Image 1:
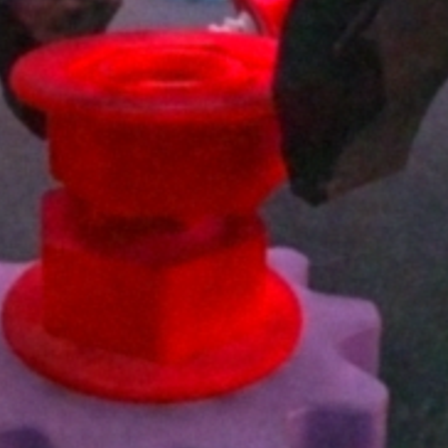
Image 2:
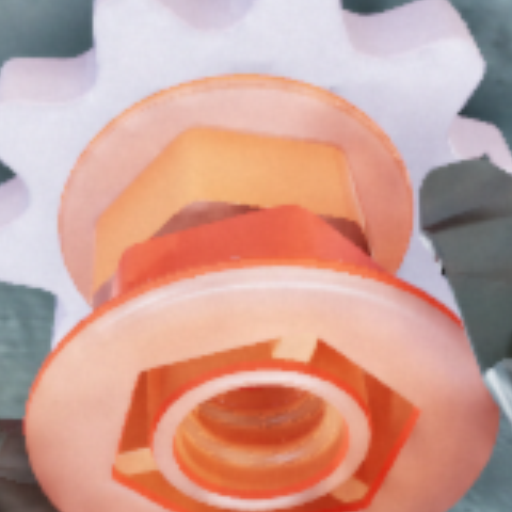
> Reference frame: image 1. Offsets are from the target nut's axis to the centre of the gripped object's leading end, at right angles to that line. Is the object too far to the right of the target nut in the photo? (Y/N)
Y
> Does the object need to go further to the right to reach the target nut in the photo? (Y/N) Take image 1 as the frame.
N
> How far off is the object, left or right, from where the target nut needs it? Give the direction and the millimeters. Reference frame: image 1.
2.3 mm right
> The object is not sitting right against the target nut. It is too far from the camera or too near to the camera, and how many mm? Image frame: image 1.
Too far from the camera, by 0.7 mm.
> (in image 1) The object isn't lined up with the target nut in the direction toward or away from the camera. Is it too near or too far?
Too far
